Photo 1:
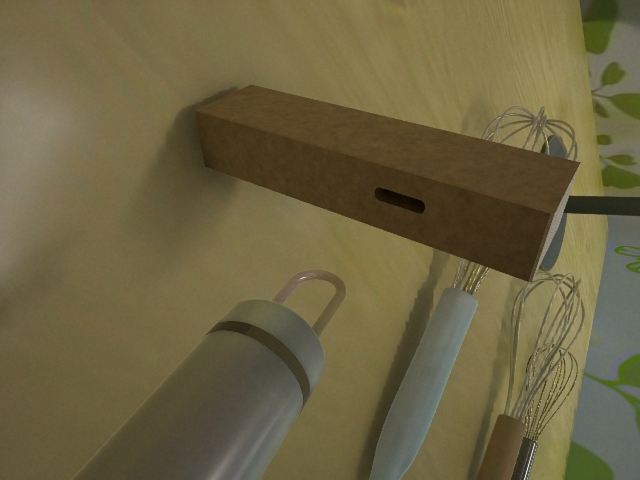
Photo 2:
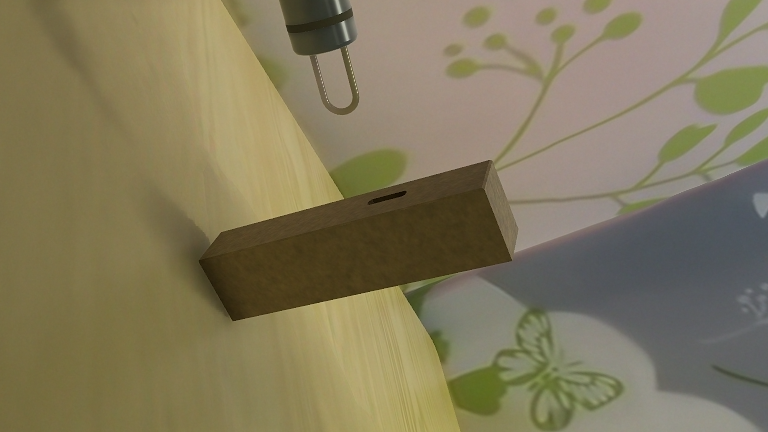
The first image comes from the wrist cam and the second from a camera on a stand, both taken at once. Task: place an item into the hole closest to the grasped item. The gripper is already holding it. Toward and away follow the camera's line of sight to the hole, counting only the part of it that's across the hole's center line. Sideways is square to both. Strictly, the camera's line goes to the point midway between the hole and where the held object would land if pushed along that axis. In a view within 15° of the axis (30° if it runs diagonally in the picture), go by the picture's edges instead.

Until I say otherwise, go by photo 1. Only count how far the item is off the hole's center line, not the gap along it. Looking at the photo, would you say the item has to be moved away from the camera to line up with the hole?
No

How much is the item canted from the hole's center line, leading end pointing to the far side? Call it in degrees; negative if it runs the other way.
7

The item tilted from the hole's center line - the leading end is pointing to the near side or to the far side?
Far side

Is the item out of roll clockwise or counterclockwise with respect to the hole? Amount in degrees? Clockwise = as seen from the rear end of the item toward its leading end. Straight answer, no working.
0°

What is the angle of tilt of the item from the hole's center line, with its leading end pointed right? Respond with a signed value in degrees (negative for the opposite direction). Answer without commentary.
-5

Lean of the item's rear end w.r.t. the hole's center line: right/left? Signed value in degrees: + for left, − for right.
-5

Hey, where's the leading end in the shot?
[328, 272]

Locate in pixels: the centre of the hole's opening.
[399, 200]

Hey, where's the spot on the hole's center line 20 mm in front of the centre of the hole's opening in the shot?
[356, 242]

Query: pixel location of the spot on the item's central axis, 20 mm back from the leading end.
[279, 337]

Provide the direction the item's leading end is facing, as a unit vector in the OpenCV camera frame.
[0.43, -0.50, 0.75]

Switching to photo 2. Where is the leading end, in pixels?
[344, 114]

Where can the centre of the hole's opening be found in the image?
[386, 197]

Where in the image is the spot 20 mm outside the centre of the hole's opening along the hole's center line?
[361, 141]

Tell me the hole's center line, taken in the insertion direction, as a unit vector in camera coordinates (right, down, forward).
[0.38, 0.84, 0.39]

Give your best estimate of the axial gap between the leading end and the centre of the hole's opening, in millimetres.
30

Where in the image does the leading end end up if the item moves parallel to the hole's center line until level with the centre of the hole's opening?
[383, 200]

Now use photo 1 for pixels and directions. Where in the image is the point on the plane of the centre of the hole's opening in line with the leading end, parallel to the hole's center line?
[395, 204]

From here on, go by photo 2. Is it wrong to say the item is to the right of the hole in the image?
Yes

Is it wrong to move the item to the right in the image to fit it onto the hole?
No

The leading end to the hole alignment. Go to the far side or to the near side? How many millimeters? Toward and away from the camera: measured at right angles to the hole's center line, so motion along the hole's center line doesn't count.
1 mm to the far side
